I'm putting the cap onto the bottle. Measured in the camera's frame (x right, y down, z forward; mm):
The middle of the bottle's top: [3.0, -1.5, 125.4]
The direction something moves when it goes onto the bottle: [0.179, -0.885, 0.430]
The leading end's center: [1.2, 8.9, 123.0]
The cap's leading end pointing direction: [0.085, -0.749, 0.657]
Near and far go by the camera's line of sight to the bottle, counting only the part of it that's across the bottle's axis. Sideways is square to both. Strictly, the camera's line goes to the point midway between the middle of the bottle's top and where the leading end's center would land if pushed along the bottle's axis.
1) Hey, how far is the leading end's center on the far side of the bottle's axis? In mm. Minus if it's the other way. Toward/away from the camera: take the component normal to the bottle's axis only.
2

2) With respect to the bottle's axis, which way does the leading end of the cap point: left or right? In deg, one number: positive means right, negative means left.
-4

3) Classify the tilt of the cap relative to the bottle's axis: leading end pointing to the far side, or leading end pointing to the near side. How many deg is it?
Far side, 16 degrees
